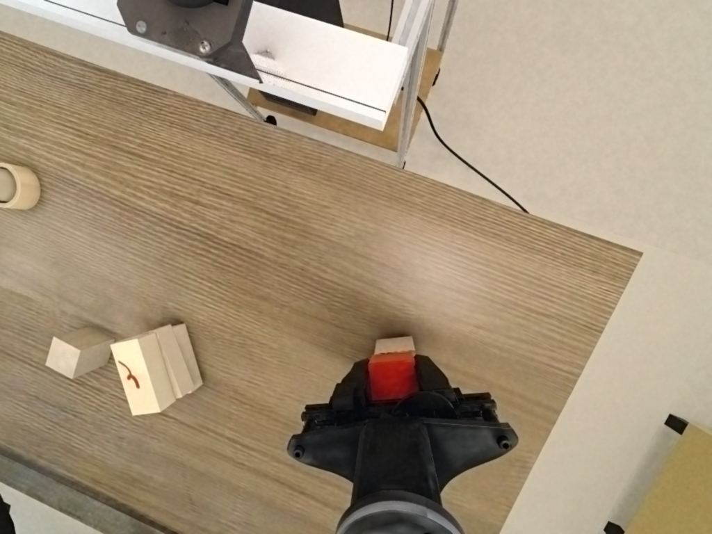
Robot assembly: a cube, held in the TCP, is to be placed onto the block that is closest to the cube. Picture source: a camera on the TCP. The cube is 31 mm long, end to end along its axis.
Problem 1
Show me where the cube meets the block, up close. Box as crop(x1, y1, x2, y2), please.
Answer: crop(350, 330, 450, 430)
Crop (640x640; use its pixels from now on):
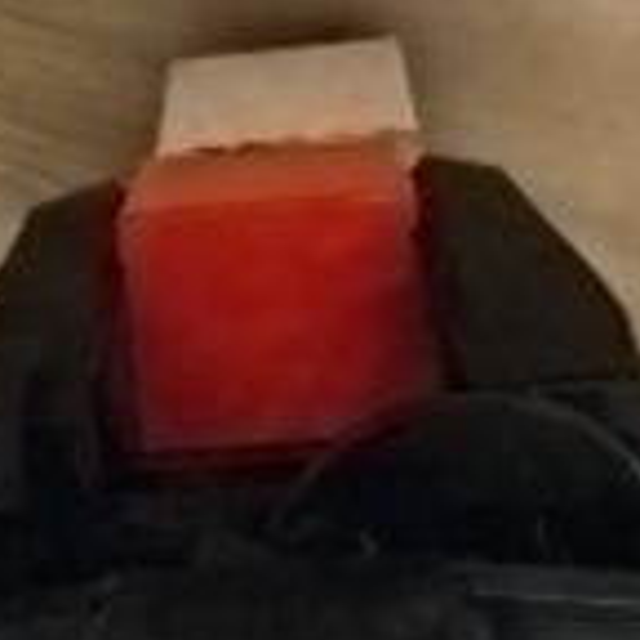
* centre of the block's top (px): [302, 257]
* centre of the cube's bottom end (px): [283, 277]
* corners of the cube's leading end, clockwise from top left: [140, 157], [397, 136], [433, 403], [169, 420]
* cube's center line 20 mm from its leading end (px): [282, 326]
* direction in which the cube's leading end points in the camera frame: [0.15, 0.15, 0.98]
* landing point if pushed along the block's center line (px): [282, 257]
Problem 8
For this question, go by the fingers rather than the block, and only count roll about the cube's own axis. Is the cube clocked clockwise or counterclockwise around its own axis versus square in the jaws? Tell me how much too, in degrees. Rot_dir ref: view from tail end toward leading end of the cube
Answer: 0°
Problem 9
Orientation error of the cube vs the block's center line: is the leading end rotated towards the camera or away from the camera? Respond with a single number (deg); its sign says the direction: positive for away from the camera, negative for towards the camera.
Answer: 14
